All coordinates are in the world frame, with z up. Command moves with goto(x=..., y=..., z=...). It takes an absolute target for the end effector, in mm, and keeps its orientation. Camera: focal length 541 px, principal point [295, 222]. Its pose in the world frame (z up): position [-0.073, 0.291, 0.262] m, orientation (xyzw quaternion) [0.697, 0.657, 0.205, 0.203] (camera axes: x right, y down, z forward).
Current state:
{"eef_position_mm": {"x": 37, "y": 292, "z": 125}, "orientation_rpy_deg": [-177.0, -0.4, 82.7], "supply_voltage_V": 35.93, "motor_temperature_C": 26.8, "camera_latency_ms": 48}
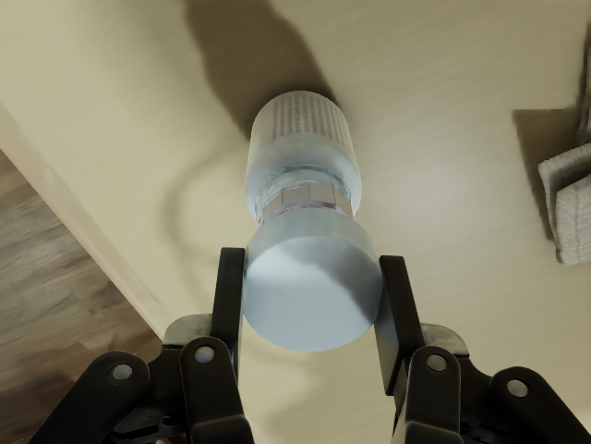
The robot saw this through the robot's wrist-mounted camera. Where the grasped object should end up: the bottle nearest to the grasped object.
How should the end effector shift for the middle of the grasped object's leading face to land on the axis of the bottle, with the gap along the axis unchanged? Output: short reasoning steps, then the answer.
Now at {"x": 37, "y": 292, "z": 125}
Move by {"x": 9, "y": 0, "z": 0}
x: 37 + 9 = 46
y: 292 + 0 = 292
z: 125 + 0 = 125
Answer: goto(x=46, y=292, z=125)

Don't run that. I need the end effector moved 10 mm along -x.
goto(x=27, y=292, z=125)
